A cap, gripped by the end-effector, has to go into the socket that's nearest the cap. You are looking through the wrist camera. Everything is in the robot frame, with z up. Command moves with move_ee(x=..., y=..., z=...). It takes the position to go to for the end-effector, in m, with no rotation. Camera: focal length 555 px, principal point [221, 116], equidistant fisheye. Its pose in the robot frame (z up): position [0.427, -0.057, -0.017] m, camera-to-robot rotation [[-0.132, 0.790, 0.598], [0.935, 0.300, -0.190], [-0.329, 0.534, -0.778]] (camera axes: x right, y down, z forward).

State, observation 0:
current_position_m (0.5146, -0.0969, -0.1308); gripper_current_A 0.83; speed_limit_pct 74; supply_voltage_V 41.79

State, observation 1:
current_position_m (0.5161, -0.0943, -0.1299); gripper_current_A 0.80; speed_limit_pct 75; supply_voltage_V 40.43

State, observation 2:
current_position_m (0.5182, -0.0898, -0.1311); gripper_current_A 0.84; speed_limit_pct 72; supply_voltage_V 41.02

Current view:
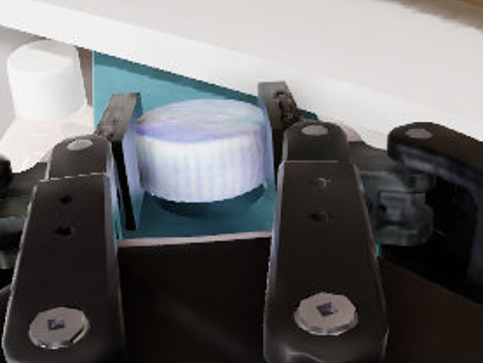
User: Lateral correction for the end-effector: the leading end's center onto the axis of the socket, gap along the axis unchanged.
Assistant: move_ee(x=0.5187, y=-0.0932, z=-0.1408)
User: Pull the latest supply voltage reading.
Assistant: 41.02 V
